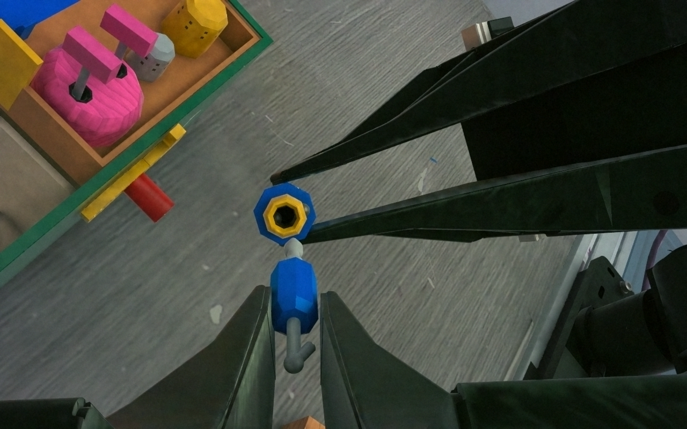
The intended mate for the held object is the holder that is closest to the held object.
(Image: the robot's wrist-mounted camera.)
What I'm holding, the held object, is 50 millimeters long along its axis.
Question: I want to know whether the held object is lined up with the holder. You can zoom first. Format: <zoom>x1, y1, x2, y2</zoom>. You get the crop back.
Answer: <zoom>220, 180, 360, 320</zoom>
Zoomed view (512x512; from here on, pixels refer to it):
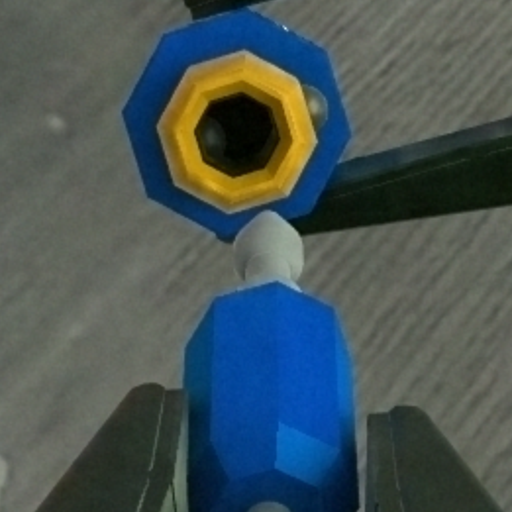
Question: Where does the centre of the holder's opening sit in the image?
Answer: x=237, y=134
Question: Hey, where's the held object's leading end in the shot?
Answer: x=267, y=221
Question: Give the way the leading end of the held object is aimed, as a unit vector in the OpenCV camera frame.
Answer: [-0.06, -0.42, 0.91]
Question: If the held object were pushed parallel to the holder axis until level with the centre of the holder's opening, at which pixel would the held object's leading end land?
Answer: x=270, y=184
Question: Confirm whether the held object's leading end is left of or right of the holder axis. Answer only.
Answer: Right
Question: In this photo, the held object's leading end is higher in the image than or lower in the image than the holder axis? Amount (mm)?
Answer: Lower, 4 mm
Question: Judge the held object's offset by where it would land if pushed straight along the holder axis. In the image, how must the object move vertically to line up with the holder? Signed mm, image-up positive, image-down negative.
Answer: +4 mm
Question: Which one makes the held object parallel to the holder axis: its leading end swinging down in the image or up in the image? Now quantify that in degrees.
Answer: Down, 20°
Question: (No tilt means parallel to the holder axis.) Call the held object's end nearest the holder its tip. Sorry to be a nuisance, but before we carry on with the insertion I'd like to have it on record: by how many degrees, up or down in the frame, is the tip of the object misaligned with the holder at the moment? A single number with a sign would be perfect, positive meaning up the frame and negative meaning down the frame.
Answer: +20°
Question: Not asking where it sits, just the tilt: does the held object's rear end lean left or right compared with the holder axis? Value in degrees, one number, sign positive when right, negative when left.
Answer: 0
